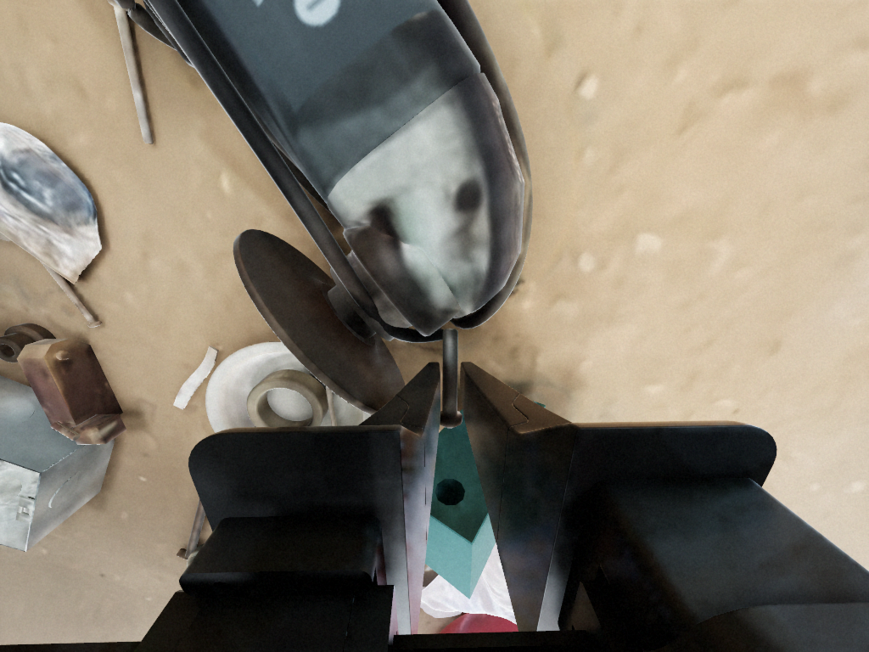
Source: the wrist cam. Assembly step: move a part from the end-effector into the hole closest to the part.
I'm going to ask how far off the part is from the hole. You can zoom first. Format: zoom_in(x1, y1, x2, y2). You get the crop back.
zoom_in(360, 330, 570, 540)
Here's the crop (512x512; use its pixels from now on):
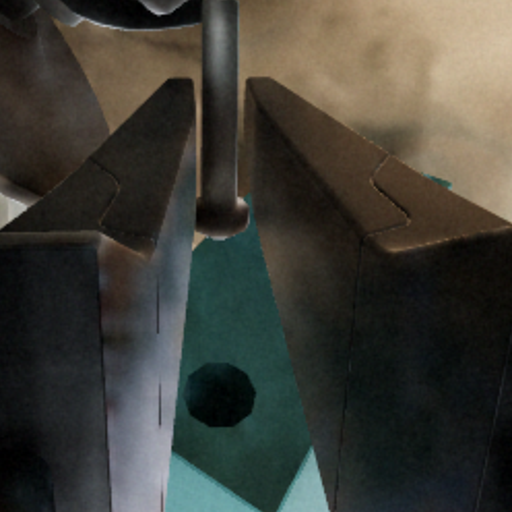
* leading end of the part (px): (218, 230)
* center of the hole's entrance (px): (219, 393)
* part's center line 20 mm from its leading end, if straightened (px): (219, 125)

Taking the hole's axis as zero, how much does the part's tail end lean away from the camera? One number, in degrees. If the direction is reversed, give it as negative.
12

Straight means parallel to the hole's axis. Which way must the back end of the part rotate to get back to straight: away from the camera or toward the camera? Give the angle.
Toward the camera, 12°

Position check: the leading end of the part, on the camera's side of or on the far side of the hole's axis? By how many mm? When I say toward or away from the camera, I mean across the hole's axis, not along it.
4 mm to the far side

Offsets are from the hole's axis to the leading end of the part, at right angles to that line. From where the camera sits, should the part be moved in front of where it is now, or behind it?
in front
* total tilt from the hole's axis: 12 degrees
